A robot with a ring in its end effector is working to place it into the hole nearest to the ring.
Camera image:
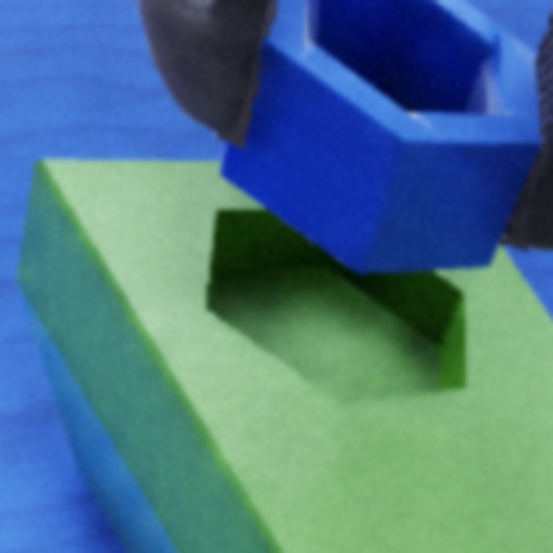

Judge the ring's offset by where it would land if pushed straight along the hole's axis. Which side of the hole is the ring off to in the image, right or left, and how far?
Left, 1.8 mm

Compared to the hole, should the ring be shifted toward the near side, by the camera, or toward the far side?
Toward the far side, 6.3 mm.

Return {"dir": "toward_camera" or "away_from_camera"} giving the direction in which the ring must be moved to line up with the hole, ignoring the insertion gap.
{"dir": "away_from_camera"}

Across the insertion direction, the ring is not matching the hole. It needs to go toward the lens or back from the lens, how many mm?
Back from the lens, 6.3 mm.
